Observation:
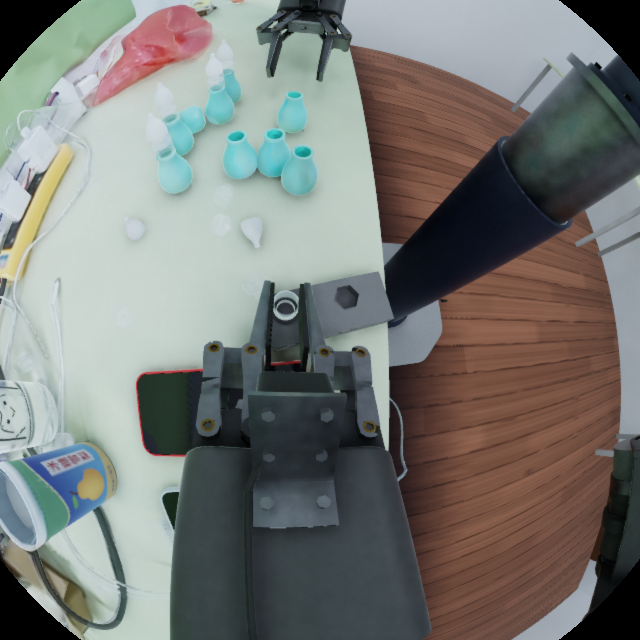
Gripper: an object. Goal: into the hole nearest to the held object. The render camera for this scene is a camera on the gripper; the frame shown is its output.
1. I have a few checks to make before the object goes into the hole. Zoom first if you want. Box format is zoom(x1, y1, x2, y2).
zoom(240, 250, 340, 350)
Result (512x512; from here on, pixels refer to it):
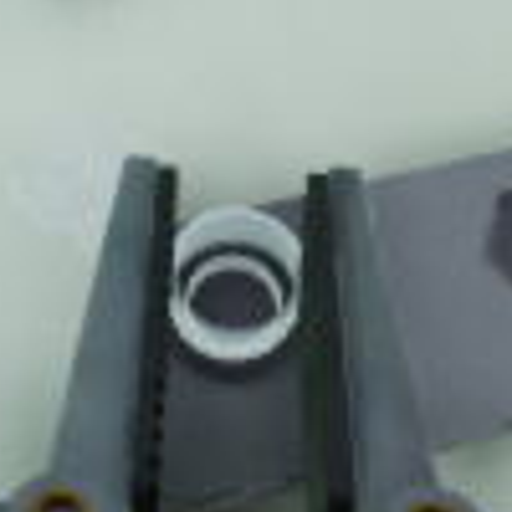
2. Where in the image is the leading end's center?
(232, 311)
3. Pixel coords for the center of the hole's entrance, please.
(233, 314)
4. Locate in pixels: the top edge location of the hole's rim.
(235, 245)
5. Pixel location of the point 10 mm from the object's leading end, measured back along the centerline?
(234, 290)
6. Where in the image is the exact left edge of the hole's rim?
(161, 312)
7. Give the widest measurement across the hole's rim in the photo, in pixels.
143
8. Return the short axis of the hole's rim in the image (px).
139
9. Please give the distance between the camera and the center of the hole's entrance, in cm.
22.0 cm
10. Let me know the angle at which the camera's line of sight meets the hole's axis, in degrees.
13
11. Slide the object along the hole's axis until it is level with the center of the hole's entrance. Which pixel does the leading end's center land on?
(231, 315)
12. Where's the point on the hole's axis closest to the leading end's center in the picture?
(233, 310)
